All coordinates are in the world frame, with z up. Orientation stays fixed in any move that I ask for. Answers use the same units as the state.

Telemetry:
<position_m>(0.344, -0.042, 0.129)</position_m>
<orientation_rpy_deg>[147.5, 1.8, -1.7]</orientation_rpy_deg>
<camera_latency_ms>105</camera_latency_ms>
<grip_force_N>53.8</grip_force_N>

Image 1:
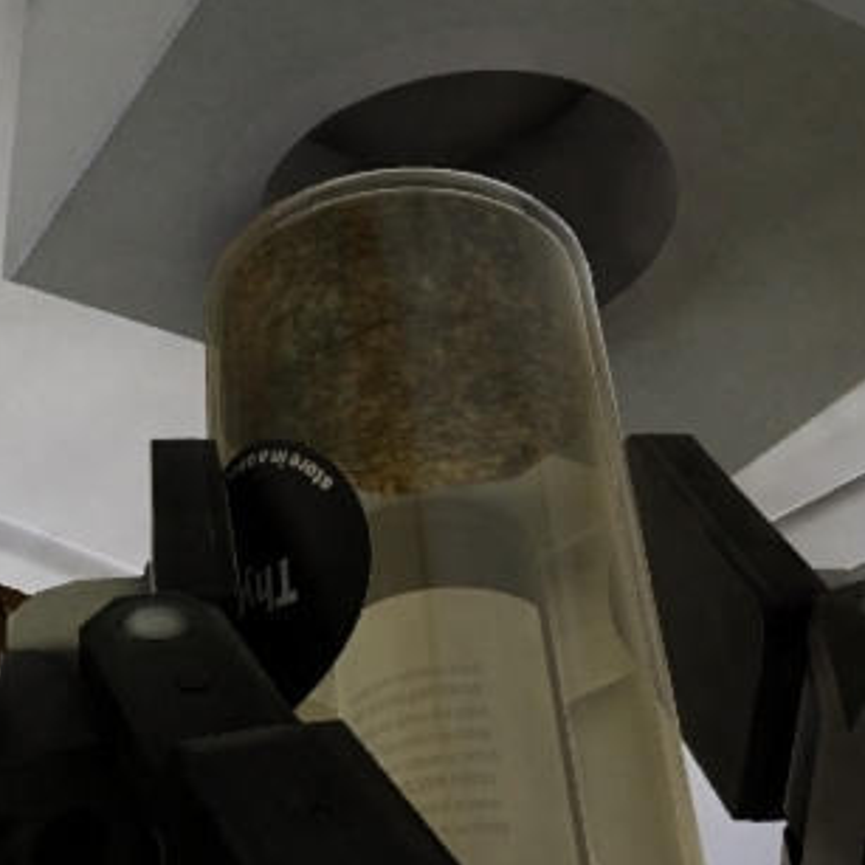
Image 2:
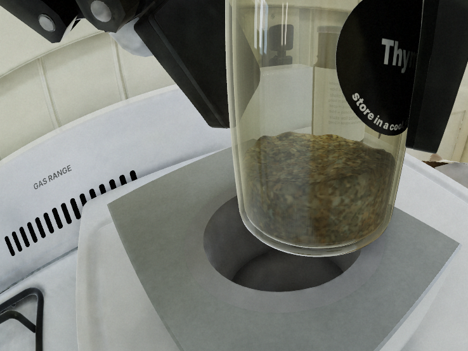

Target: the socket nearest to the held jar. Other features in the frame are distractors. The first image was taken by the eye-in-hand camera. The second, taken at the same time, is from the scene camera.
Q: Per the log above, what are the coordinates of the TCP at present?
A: (0.344, -0.042, 0.129)
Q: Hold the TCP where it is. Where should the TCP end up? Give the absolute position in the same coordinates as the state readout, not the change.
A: (0.344, -0.042, 0.129)
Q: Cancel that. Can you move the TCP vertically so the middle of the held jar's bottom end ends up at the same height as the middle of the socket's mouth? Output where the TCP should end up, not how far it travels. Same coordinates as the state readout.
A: (0.344, -0.042, 0.127)
